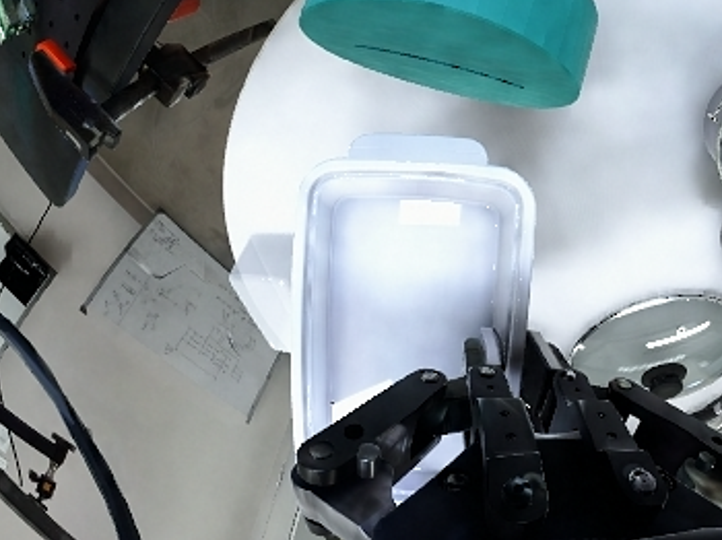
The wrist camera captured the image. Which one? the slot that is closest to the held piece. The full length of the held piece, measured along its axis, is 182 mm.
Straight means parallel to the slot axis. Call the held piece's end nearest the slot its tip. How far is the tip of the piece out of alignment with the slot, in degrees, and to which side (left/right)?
11 degrees, left
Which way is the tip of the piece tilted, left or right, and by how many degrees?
Left, 11 degrees
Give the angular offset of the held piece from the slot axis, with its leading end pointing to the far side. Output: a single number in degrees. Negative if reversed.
14
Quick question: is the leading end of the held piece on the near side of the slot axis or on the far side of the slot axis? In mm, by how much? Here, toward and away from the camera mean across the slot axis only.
Can't tell exactly from this view: probably between 6.0 mm to the near side and 8.0 mm to the far side. A closer look or another angle would help.
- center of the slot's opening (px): (437, 62)
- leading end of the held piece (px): (418, 134)
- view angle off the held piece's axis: 72°
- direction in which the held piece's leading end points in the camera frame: [0.07, -0.99, -0.10]
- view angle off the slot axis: 74°
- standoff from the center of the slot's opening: 33.9 mm
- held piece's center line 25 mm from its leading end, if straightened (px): (402, 190)
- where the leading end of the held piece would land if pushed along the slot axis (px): (440, 60)
